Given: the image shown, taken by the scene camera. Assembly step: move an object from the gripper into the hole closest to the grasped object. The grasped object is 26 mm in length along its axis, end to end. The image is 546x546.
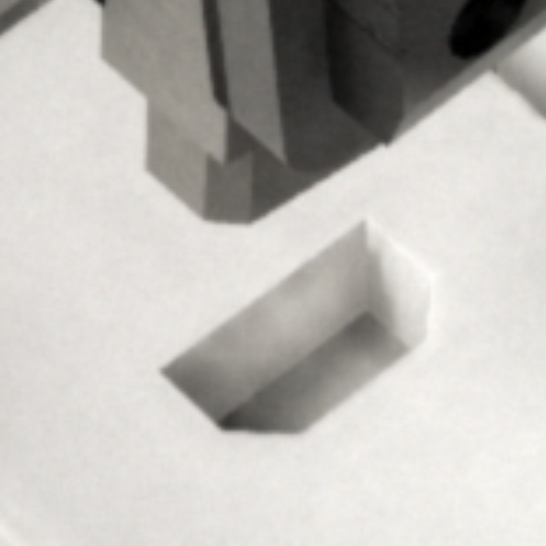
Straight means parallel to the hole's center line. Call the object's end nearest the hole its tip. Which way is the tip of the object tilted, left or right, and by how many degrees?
Left, 3.3 degrees
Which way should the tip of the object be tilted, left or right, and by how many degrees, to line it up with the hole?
Right, 3.3 degrees
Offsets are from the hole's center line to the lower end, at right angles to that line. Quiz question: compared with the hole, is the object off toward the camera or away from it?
Toward it
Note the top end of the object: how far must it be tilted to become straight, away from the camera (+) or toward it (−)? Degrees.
-7.4°
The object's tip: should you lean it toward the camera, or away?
away
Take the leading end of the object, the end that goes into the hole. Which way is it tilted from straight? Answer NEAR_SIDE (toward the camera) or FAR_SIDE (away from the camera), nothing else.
NEAR_SIDE
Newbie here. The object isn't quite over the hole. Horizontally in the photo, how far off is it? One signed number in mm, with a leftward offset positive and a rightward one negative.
+1.6 mm
